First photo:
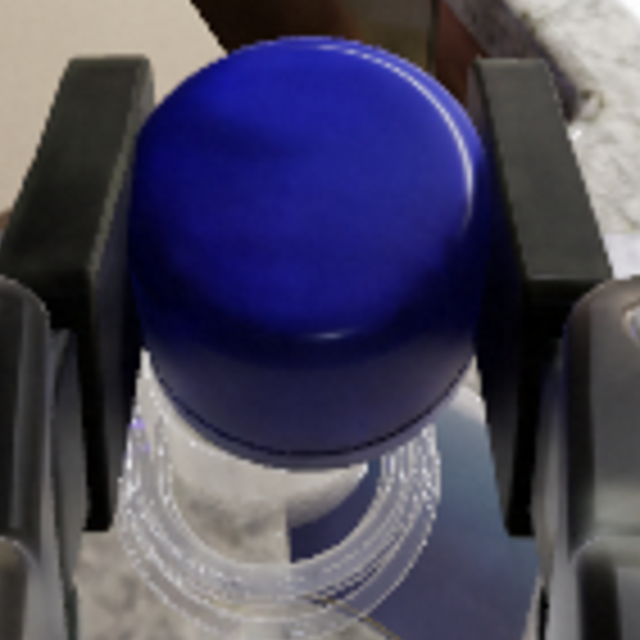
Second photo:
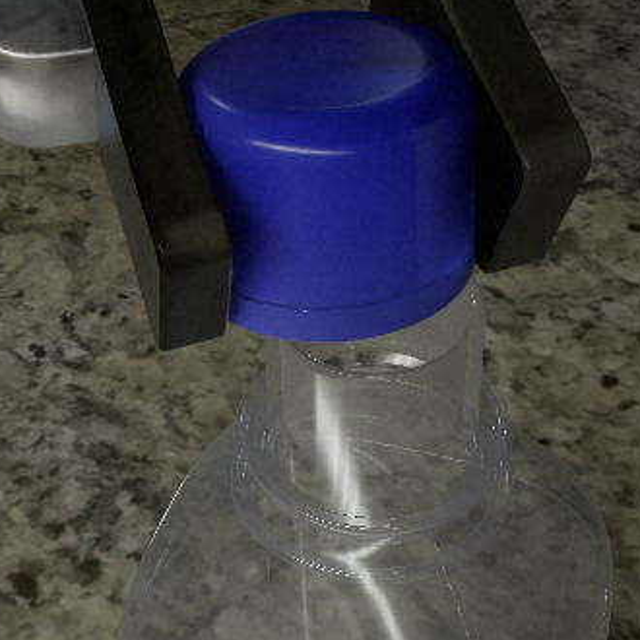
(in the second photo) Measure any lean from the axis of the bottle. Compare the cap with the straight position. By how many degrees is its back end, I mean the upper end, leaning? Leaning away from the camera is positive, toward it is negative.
+5°
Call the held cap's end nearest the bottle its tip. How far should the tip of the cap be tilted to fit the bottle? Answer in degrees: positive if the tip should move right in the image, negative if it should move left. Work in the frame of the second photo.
-2°
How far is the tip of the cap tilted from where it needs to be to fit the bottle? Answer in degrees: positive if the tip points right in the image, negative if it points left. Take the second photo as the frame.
+2°
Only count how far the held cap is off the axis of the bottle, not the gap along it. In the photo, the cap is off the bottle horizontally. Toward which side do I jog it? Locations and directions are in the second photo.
The right side
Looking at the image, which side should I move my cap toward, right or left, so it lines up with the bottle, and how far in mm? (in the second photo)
Right, 4.6 mm
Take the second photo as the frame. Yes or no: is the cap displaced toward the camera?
Yes
